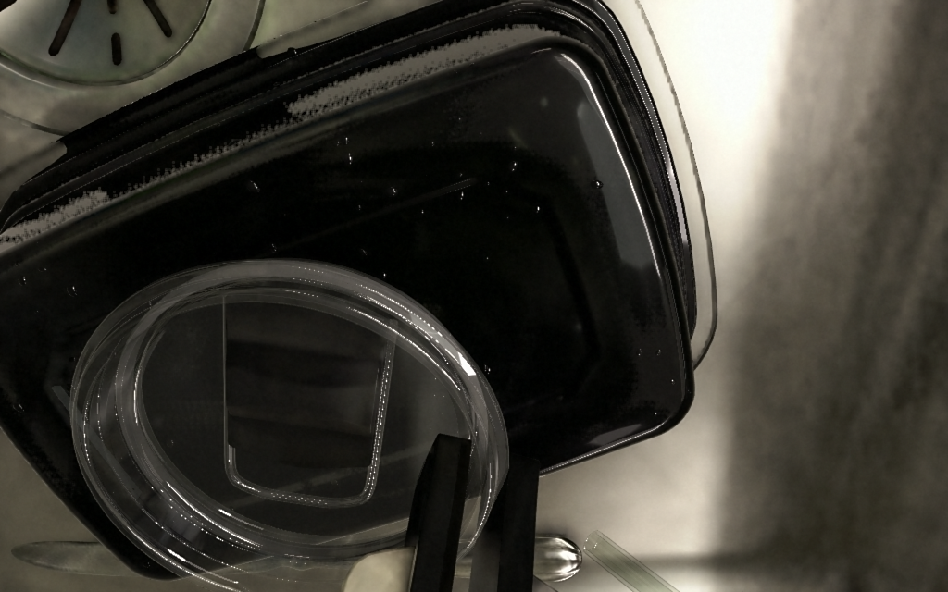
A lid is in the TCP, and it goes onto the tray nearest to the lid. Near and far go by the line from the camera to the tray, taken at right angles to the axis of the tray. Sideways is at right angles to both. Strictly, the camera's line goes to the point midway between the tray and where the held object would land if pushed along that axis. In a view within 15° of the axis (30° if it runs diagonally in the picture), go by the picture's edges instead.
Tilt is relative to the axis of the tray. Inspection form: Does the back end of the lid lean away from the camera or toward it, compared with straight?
The back end leans 3° away from the camera.
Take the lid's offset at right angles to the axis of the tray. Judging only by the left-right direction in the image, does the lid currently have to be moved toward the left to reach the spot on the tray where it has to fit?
Yes
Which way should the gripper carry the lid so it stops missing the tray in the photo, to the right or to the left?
It should carry it to the left.
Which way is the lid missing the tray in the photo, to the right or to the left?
It's missing it to the right.
